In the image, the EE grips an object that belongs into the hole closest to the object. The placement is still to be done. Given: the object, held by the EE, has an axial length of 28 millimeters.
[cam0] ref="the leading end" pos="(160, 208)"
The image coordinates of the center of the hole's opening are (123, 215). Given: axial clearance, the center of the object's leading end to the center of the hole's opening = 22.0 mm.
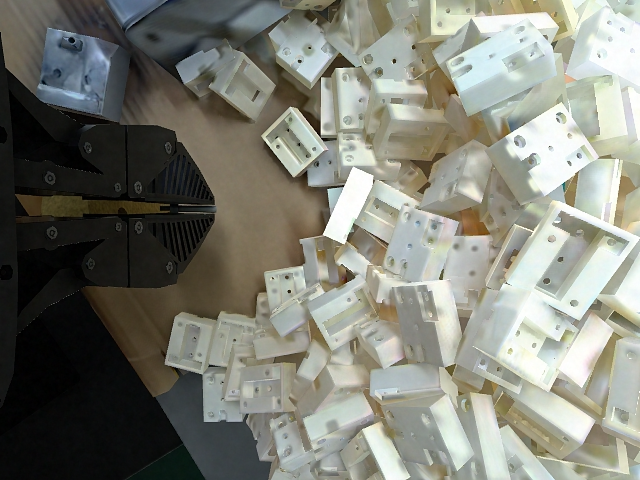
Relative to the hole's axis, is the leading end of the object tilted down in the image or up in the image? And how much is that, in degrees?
12° up
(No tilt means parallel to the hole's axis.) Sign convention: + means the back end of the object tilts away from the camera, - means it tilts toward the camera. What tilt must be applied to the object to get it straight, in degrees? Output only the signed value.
-19
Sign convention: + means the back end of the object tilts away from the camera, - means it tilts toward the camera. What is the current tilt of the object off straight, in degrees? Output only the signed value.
+19
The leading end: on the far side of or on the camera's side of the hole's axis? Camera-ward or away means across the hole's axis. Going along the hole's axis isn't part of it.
camera's side
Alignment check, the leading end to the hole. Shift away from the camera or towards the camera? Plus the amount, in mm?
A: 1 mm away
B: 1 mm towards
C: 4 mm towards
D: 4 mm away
D
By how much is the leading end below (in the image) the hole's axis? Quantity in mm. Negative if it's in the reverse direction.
-1
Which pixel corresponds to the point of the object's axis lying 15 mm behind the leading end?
(190, 209)
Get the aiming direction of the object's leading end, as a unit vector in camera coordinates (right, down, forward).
[-0.96, -0.01, -0.29]
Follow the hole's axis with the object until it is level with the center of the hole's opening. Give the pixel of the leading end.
(119, 214)
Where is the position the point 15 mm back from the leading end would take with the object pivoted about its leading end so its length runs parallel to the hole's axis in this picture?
(188, 203)
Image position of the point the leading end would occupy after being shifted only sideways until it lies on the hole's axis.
(163, 208)
